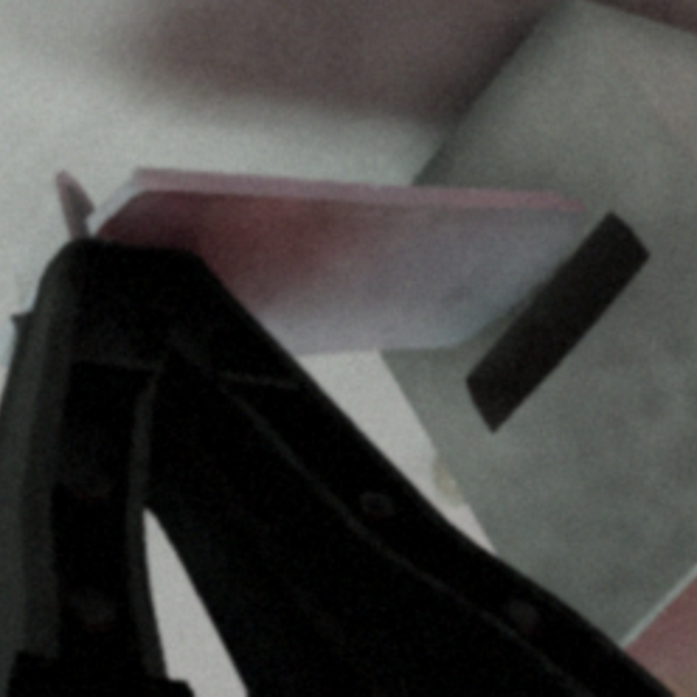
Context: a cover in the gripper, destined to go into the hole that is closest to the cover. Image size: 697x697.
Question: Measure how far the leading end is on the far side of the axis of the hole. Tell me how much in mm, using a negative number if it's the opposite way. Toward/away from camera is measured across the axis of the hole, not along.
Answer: 2.2

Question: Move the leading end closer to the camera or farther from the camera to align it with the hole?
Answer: Closer

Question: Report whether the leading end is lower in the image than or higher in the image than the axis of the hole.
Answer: Higher

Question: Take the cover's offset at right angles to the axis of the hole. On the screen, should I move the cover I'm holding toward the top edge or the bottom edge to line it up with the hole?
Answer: bottom

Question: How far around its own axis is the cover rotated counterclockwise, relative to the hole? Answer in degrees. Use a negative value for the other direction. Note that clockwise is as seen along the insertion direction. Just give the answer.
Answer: -6

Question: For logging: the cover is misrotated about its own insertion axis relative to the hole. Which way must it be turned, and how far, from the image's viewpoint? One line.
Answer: counterclockwise 6 degrees

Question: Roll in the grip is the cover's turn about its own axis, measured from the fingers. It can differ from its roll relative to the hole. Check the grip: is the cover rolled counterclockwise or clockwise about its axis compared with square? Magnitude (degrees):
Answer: Clockwise, 5 degrees

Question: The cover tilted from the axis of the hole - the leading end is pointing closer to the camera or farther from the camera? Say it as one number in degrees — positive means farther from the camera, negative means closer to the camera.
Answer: -1

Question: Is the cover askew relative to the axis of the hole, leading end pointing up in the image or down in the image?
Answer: Up

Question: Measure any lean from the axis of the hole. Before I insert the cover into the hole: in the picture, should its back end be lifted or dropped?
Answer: Lifted

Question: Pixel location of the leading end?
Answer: (533, 274)

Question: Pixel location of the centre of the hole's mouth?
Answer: (553, 323)

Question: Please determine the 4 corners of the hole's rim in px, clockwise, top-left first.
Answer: (614, 205), (652, 258), (494, 437), (461, 383)

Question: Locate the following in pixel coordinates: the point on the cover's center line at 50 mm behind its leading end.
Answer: (168, 271)

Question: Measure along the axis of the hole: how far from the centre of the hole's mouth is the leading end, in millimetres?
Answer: 1.6 mm

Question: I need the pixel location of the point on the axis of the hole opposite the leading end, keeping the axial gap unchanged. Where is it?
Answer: (544, 322)

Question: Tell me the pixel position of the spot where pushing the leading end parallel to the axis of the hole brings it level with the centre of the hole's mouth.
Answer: (543, 275)
